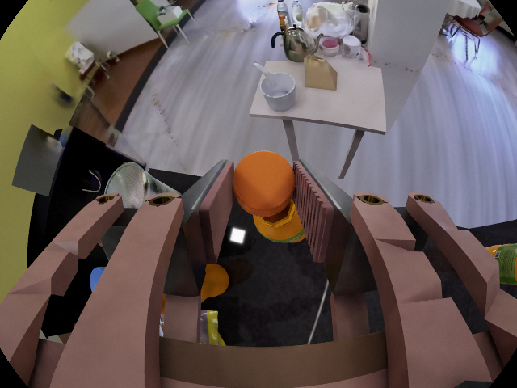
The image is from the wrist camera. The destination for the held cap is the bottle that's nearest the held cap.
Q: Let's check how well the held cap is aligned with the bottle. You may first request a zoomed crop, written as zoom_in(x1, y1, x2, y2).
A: zoom_in(210, 140, 330, 260)
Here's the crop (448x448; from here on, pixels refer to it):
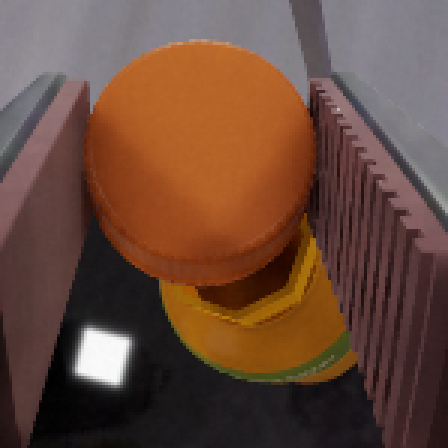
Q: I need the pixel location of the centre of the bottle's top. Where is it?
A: [232, 240]
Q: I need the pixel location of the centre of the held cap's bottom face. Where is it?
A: [199, 178]
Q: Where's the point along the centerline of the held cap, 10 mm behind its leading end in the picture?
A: [199, 159]
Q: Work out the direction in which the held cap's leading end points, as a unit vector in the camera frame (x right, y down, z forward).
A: [0.02, 0.22, 0.98]
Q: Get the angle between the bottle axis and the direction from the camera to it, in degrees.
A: 15°
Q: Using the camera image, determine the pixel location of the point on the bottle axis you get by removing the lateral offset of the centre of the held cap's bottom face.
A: [210, 218]
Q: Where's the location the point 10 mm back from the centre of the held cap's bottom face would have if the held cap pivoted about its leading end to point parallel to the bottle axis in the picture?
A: [183, 159]
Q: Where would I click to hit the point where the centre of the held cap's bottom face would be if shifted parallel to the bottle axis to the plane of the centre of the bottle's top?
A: [222, 204]
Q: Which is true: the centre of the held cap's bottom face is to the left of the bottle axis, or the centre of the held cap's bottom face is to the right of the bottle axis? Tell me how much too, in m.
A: Left, 0.002 m
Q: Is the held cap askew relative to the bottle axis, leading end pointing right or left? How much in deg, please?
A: Left, 13°
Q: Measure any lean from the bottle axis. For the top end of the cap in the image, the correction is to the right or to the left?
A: left
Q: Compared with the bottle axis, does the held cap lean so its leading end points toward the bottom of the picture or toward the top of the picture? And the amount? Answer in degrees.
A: Up, 1°
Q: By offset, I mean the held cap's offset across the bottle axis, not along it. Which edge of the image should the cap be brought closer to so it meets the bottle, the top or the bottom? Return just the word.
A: bottom
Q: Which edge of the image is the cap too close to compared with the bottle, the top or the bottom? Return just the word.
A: top
